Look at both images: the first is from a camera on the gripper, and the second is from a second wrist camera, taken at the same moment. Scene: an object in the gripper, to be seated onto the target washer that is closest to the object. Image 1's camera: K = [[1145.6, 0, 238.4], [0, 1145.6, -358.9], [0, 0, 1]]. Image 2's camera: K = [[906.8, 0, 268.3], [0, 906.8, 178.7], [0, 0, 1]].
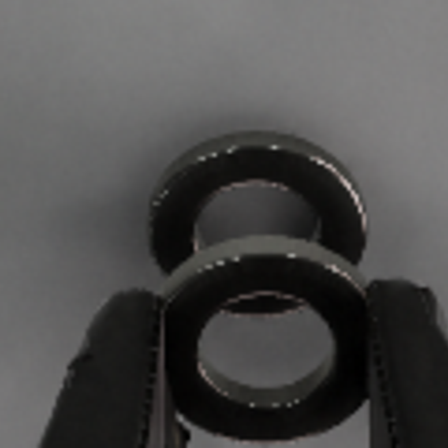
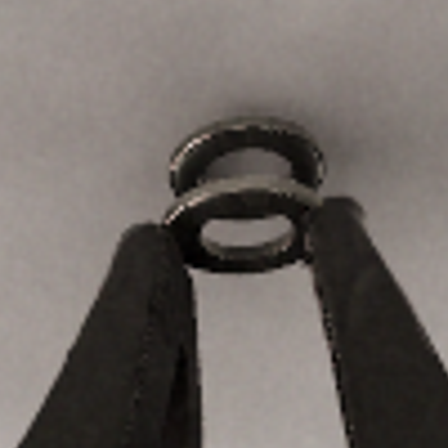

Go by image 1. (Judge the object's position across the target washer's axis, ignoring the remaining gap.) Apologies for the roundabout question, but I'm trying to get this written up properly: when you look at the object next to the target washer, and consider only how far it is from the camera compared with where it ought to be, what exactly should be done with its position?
Move it closer to the camera
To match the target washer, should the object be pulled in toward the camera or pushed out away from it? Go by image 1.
Pulled in
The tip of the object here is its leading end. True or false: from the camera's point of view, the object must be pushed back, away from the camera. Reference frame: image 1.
False
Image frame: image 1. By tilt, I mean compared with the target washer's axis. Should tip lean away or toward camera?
toward
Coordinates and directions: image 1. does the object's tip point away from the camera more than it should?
yes
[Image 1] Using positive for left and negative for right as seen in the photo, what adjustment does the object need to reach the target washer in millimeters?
+1 mm
